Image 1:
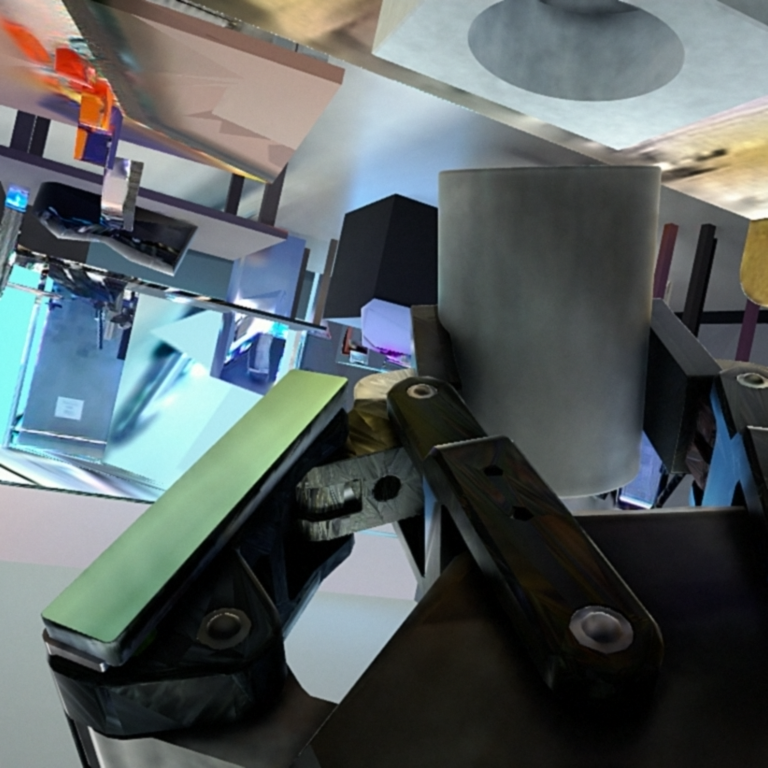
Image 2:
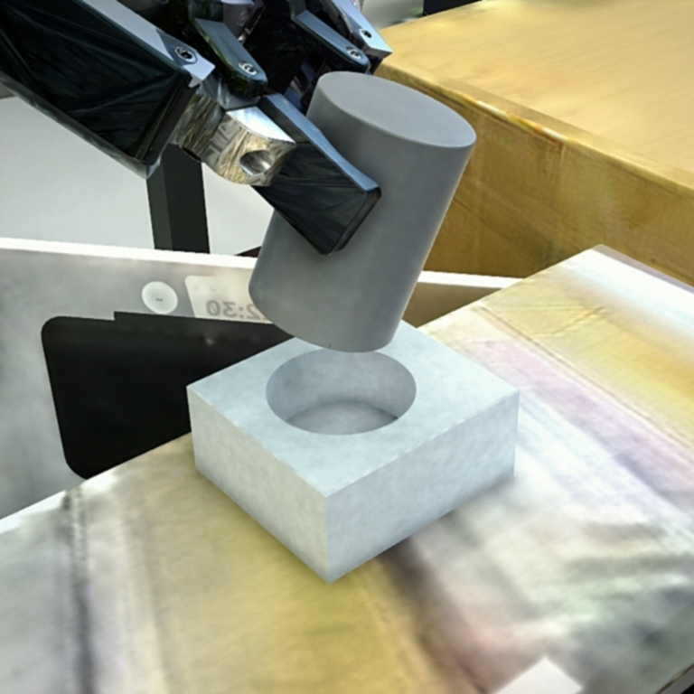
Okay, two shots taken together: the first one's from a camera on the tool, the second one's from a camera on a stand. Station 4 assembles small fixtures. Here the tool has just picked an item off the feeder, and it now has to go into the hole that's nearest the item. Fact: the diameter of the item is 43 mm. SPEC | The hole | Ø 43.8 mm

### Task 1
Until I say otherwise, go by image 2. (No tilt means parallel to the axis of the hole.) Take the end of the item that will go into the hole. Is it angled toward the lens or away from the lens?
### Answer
Toward the lens
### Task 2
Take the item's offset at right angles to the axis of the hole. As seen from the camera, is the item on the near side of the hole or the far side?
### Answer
far
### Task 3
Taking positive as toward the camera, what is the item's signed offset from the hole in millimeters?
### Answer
-1.8 mm
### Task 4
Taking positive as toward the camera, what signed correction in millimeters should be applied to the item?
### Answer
+1.8 mm
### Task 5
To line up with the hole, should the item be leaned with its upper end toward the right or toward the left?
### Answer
Its upper end should be leaned toward the left.
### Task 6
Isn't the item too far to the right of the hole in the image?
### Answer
No
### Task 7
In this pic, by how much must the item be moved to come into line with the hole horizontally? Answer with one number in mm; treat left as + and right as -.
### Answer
-4.7 mm
